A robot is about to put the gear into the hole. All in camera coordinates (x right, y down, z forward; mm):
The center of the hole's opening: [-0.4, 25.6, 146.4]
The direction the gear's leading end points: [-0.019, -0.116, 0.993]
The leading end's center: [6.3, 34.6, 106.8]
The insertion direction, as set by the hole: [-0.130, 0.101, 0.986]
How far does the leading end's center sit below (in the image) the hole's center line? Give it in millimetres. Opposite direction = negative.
13.0

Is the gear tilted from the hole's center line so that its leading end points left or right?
Right

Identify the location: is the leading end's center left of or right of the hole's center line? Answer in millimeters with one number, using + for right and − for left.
1.6

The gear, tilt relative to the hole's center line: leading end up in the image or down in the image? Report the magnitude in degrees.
Up, 13°
